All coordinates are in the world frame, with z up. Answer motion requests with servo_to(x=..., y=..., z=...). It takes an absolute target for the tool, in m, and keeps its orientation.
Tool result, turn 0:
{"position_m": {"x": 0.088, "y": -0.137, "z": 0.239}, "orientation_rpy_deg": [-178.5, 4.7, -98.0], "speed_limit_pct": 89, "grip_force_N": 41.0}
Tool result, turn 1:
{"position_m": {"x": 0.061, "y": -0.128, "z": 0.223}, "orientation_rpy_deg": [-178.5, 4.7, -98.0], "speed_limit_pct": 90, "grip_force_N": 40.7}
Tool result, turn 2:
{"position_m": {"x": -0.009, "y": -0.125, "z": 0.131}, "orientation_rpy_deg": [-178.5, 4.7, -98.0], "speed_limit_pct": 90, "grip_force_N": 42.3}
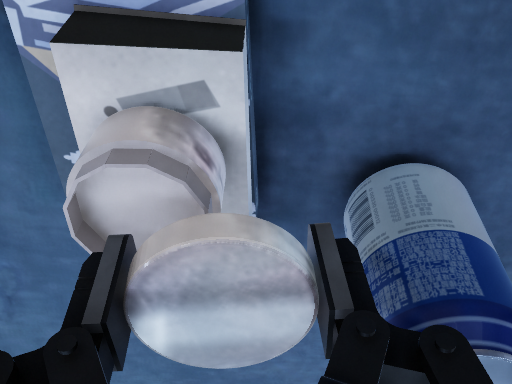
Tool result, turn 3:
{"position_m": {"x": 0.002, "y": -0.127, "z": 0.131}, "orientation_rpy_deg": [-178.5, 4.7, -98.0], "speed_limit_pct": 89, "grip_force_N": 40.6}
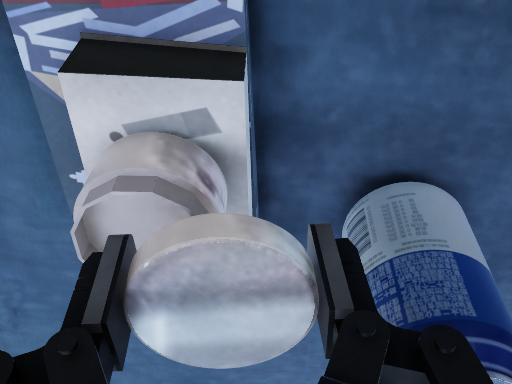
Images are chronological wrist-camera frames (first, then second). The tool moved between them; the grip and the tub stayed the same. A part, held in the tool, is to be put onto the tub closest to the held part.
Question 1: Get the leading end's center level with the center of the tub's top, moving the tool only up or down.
servo_to(x=0.002, y=-0.127, z=0.108)
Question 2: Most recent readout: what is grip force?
40.6 N
